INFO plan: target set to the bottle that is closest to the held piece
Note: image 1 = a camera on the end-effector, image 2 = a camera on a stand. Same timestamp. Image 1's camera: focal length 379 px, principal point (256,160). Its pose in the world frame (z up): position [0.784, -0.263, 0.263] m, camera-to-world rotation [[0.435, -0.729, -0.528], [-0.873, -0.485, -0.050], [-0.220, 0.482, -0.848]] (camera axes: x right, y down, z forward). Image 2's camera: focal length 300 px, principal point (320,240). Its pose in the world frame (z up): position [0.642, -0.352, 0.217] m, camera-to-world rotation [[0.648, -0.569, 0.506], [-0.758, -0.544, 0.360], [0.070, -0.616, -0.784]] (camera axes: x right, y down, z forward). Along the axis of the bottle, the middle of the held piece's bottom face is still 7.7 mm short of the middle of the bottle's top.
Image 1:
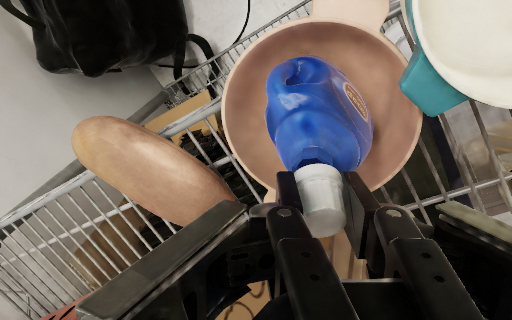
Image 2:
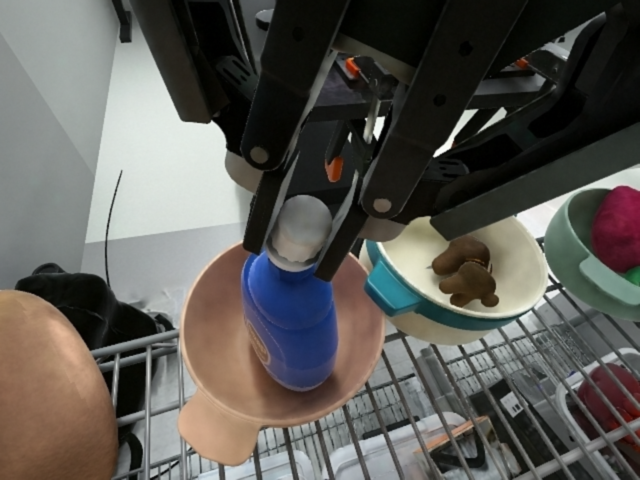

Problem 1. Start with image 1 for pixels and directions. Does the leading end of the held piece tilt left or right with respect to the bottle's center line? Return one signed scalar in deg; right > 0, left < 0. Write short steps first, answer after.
Leading end at (314,182)
20 mm back along its center line: (321,218)
If it were straight, that would be at (309,209)
The difference has a component of 13.6 px right
At about 2.48 px/mm, that's 13.6 / 2.48 = 5.5 mm
Its rear end leans asin(5.5 / 20) = 16° that way, so its leading end points left
=> -16

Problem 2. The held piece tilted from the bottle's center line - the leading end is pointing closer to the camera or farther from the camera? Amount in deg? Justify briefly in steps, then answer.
Leading end at (314,182)
20 mm back along its center line: (321,218)
If it were straight, that would be at (309,209)
The difference has a component of 8.4 px farther from the camera
At about 1.96 px/mm, that's 8.4 / 1.96 = 4.3 mm
Its rear end leans asin(4.3 / 20) = 12° that way, so its leading end points closer to the camera
=> closer, 12°
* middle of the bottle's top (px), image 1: (312,173)
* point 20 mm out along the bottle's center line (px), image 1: (307,197)
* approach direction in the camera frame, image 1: [0.22, -0.48, 0.85]
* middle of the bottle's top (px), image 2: (290,252)
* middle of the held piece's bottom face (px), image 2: (293,243)
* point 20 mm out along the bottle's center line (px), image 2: (290,222)
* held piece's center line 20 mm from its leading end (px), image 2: (303,224)
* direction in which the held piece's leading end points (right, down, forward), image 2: [-0.26, 0.34, 0.90]
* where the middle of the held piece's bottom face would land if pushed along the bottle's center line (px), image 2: (293,254)
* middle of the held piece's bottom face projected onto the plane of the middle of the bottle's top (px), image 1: (315,173)

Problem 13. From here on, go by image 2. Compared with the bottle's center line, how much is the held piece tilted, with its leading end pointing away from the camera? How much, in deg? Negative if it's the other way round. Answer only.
18
